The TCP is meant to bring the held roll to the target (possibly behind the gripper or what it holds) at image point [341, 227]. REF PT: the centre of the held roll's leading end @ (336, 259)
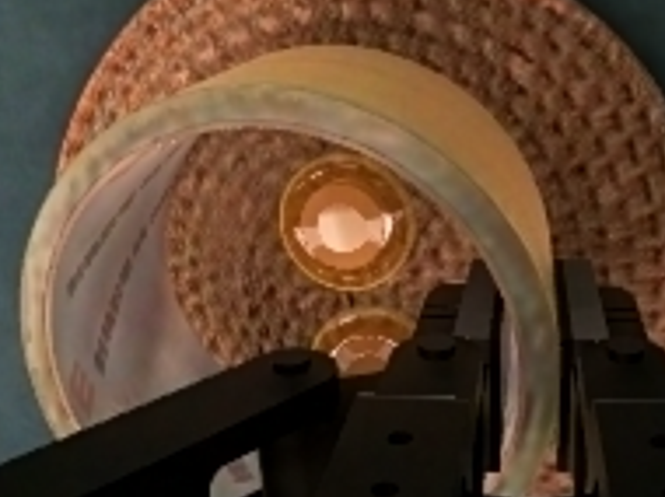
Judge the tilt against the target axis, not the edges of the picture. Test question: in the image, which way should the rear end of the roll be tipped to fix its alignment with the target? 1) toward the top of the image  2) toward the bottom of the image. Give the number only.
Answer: 1
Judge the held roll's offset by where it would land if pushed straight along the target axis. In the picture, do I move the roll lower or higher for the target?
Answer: Move it higher in the picture.
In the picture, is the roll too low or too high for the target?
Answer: It's too low in the picture.
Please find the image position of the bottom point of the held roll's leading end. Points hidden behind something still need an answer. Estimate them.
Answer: (353, 444)
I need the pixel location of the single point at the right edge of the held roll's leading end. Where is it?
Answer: (551, 258)
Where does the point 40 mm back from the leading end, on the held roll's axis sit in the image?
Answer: (289, 340)
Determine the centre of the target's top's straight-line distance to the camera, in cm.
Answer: 19.0 cm
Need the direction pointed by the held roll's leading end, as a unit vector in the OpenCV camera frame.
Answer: [-0.03, -0.26, 0.97]
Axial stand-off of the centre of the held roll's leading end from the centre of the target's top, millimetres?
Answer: 5 mm
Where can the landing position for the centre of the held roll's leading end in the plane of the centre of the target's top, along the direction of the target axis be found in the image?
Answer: (342, 253)
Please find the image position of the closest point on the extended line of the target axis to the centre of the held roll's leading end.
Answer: (334, 233)
